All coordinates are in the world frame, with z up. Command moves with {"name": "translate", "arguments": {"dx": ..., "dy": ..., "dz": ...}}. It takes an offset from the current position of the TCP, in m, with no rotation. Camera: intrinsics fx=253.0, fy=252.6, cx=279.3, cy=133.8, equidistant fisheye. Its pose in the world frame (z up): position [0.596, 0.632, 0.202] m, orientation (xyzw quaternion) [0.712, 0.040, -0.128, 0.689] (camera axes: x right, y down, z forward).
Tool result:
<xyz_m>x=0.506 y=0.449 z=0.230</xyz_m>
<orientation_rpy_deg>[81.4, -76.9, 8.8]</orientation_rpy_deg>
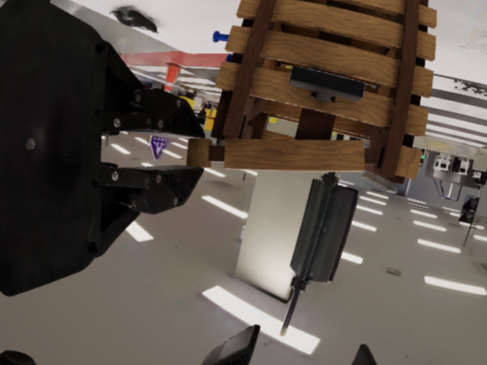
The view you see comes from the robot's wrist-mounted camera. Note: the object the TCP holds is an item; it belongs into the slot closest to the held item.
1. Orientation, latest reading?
[81.4, -76.9, 8.8]
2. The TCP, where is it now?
x=0.506 y=0.449 z=0.230
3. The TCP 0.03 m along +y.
{"name": "translate", "arguments": {"dx": 0.000, "dy": 0.030, "dz": 0.000}}
